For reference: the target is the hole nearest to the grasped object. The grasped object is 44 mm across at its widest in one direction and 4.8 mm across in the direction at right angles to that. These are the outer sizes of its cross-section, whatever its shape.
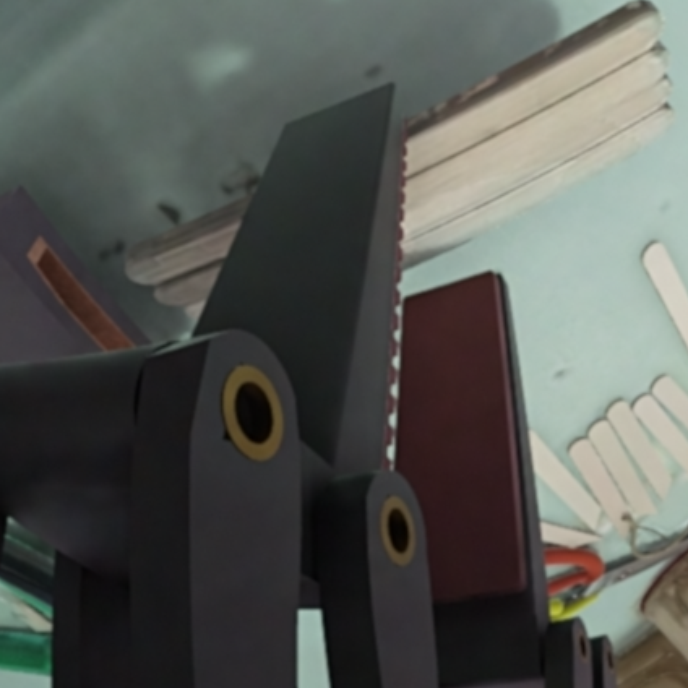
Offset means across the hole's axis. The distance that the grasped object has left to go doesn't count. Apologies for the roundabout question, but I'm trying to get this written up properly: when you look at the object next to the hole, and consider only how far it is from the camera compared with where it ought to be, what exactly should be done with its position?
Move it closer to the camera
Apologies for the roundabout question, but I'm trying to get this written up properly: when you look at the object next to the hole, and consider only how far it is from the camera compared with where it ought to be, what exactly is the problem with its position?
It's too far from the camera
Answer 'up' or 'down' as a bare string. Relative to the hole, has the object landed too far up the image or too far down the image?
up
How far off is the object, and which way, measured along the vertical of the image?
1.8 mm toward the top
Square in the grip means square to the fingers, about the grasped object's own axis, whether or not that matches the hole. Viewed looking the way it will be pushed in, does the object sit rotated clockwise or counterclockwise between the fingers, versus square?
counterclockwise
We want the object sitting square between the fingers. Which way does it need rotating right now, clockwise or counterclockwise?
It needs rotating clockwise, by 20.4°.
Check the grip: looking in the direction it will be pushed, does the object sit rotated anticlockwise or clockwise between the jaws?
It sits rotated anticlockwise between the jaws.
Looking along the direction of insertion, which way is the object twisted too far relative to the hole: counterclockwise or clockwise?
counterclockwise
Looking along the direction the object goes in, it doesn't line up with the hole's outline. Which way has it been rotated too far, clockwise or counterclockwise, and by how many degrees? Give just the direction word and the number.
counterclockwise 23.6
